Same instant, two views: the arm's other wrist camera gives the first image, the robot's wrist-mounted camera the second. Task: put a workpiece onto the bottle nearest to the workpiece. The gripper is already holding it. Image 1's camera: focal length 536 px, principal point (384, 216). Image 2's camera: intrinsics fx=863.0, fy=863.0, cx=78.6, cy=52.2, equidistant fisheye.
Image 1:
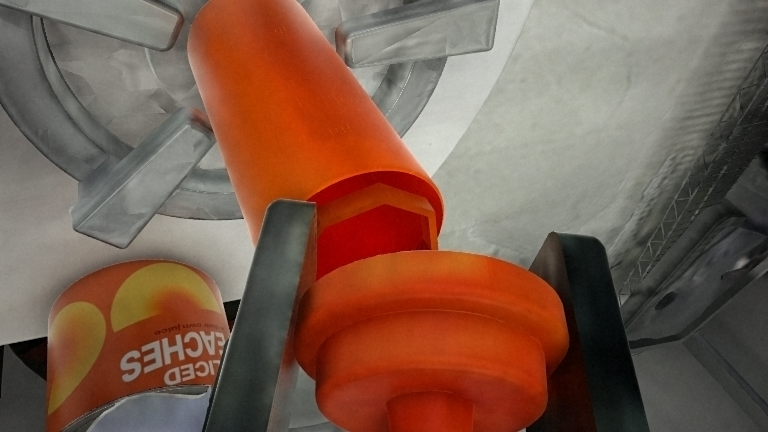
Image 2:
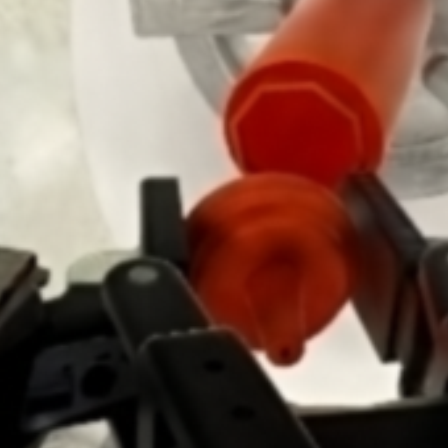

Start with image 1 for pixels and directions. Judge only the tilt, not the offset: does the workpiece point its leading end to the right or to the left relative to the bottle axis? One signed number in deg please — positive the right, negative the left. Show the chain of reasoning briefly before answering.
Leading end at (428, 322)
10 mm back along its center line: (428, 395)
If it were straight, that would be at (463, 386)
The difference has a component of 35.6 px to the left
At about 8.11 px/mm, that's 35.6 / 8.11 = 4.4 mm
Its back end leans asin(4.4 / 10) = 26° that way, so its leading end points to the right
=> +26
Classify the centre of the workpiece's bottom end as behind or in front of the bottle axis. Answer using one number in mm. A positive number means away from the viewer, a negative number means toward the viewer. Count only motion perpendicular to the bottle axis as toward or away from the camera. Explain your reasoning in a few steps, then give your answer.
Image 1: leading end at (428, 322), bottle at (367, 261)
Image 2: leading end at (265, 256), bottle at (296, 145)
Let g be the gap along the axis, d the offset away from image 1's camera, and s the offset to the right in image 1
s ≈ 3.8 mm
In image 1 it looks 11.1 mm out along the axis: 0.8 g + 0.6 d - 0.02 s = 11.1
In image 2 it looks 21.0 mm out along the axis: 0.52 g - 0.62 d + 0.58 s = 21.0
Solving: g = 22.5 mm, d = -11.4 mm
=> -11.4
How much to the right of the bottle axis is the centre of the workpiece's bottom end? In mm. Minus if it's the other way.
+3.8
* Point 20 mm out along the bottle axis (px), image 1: (414, 354)
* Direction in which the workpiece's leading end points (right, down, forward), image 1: [0.05, -0.78, 0.62]
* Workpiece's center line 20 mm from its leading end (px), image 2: (282, 312)
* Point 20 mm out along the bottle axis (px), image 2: (269, 196)
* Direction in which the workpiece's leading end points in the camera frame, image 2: [0.05, -0.26, 0.96]
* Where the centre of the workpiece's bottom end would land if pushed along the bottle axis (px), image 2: (295, 195)
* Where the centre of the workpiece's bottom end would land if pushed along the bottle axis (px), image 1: (367, 213)
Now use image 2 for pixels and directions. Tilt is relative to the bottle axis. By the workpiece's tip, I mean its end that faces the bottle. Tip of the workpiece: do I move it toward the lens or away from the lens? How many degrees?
Toward the lens, 17°
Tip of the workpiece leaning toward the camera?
No
